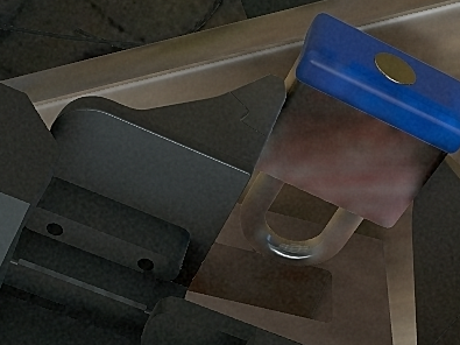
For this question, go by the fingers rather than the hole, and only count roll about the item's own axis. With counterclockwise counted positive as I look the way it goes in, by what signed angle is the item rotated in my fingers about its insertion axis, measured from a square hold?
-2°
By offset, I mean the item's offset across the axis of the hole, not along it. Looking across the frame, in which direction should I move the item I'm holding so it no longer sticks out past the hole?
To the left.
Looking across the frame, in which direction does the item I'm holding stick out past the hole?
To the right.
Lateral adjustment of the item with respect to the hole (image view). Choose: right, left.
Left
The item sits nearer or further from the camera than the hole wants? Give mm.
Further, 4.9 mm.
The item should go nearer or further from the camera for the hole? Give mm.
Nearer, 4.9 mm.
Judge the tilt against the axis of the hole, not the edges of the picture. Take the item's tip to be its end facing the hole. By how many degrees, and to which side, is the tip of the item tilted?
9° to the left
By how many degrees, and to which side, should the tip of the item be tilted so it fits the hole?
9° to the right
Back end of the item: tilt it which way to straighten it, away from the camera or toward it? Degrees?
Away from the camera, 5°
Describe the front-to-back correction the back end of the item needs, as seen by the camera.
Leaning away from the camera
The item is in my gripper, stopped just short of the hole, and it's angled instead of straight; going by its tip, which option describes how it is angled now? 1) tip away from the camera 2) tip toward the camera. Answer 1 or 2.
1
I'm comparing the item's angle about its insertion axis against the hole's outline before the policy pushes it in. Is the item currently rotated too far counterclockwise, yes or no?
No.
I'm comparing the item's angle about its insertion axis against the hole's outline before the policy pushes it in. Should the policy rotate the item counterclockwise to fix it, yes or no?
Yes.
